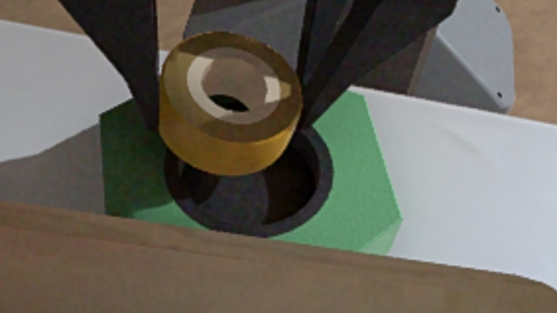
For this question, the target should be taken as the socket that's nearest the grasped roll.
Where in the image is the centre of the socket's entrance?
(250, 165)

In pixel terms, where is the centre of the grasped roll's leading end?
(223, 119)

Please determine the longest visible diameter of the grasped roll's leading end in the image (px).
137 px

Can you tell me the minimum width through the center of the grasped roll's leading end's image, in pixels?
108 px

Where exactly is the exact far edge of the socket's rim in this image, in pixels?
(252, 111)

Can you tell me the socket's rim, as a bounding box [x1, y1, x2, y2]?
[178, 111, 319, 226]

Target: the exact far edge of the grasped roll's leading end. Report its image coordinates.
(227, 67)

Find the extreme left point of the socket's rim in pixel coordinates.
(178, 161)

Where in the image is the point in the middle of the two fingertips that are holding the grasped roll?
(229, 117)

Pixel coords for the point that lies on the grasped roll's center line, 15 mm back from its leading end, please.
(232, 91)

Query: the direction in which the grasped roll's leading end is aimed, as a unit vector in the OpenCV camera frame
[-0.33, 0.47, 0.82]

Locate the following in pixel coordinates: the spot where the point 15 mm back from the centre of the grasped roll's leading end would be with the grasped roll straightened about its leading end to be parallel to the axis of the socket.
(224, 88)

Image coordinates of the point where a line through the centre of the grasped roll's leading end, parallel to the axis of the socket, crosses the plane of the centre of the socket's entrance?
(223, 130)

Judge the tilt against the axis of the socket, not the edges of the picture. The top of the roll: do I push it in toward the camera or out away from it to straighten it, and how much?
Out away from the camera, 3 degrees

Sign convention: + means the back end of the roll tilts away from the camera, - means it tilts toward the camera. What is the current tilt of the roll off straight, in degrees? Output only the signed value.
-3

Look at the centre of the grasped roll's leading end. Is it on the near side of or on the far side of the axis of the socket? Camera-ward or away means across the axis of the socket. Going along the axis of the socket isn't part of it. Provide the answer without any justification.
far side

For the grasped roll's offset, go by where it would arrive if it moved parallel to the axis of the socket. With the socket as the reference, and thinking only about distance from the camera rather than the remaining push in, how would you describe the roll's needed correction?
Closer to the camera

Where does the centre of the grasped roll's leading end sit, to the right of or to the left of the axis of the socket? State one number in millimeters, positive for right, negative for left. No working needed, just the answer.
-9.2

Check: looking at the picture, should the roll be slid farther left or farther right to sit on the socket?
Farther right

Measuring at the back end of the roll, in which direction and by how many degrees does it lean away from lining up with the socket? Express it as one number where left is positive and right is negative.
-9°

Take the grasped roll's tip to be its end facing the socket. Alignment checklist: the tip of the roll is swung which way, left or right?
left

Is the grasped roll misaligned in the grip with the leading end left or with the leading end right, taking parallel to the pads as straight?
left
